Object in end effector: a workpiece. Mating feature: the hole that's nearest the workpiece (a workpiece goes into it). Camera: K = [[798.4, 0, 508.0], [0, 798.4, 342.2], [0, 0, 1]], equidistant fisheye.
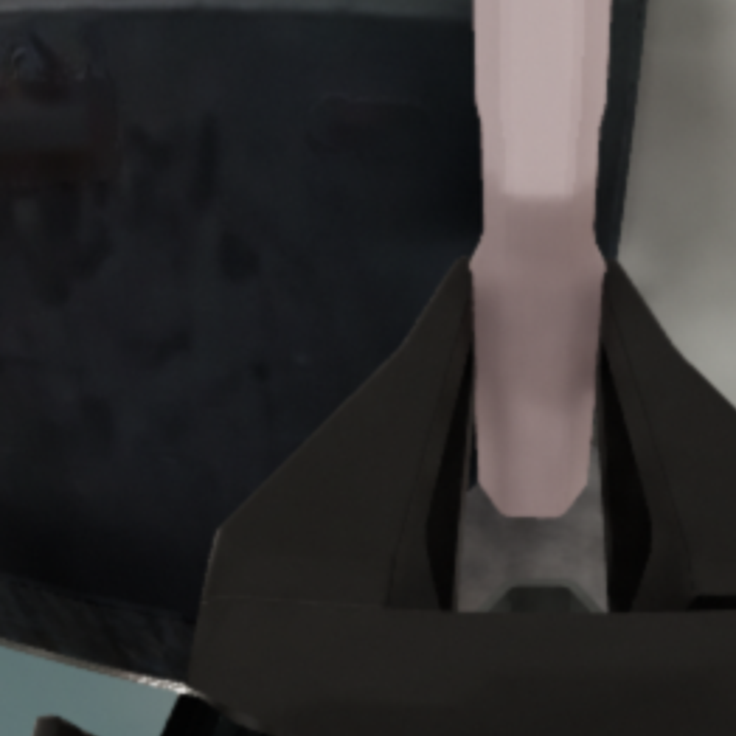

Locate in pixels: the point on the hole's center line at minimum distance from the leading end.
(534, 484)
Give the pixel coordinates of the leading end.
(532, 484)
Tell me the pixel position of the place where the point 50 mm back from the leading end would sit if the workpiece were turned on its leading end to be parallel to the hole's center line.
(523, 254)
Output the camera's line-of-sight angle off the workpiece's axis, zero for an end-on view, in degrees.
42°
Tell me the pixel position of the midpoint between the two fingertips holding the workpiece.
(536, 282)
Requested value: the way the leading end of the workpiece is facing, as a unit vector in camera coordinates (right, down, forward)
[0.00, 0.79, 0.61]
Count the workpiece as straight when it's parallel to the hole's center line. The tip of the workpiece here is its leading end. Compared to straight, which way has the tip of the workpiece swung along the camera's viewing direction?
Away from the camera
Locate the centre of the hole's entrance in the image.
(538, 618)
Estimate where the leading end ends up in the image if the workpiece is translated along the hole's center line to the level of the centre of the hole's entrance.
(537, 618)
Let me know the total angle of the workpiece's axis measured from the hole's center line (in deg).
13°
